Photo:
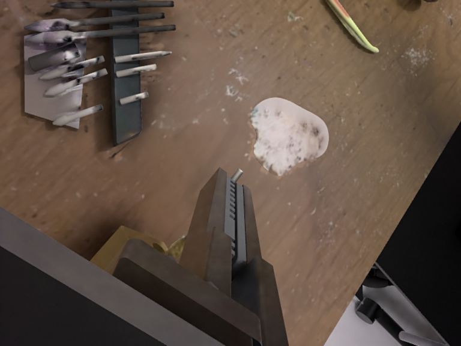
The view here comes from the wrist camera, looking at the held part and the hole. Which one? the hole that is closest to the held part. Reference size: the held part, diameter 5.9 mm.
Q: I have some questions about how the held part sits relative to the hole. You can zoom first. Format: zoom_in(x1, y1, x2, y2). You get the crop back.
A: zoom_in(100, 210, 200, 310)
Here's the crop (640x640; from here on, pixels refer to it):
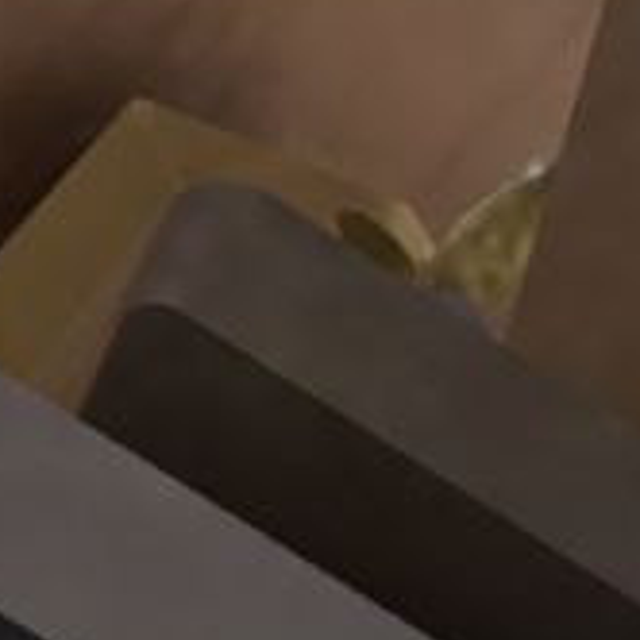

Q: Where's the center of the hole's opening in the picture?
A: [377, 247]

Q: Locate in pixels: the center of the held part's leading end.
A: [448, 309]

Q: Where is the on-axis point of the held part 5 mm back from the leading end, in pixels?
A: [495, 248]

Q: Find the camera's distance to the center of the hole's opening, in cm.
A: 17.8 cm

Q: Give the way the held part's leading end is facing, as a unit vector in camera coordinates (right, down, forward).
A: [-0.60, 0.78, 0.15]

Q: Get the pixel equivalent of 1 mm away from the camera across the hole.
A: 5.7

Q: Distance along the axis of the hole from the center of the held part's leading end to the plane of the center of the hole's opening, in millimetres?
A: 1 mm

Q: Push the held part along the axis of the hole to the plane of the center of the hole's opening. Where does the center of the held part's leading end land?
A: [432, 326]

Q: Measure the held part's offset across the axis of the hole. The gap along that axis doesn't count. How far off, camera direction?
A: 4 mm too close to the camera.

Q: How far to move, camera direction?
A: 4 mm away from the camera.

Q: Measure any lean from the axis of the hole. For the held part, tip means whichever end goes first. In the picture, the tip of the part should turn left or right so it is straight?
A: left

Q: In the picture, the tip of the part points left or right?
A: right

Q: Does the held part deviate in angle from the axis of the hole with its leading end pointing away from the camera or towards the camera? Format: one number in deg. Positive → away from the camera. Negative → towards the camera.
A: 2.0
